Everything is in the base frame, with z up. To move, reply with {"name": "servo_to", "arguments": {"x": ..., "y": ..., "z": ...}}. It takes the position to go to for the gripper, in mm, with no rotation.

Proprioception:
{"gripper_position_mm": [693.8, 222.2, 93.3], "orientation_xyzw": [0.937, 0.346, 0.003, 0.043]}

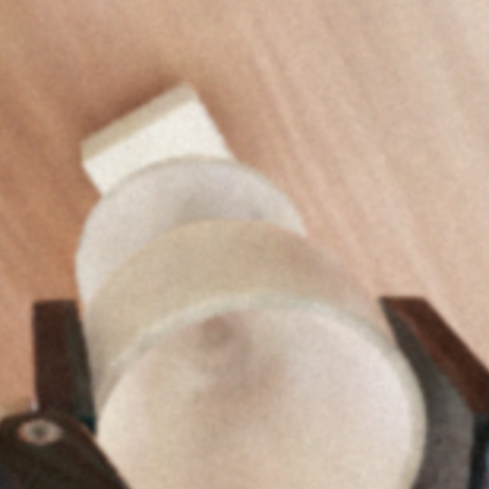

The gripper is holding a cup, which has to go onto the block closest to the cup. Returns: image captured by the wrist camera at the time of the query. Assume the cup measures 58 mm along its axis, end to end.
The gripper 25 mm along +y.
{"name": "servo_to", "arguments": {"x": 693.8, "y": 247.2, "z": 93.3}}
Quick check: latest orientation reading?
[0.937, 0.346, 0.003, 0.043]
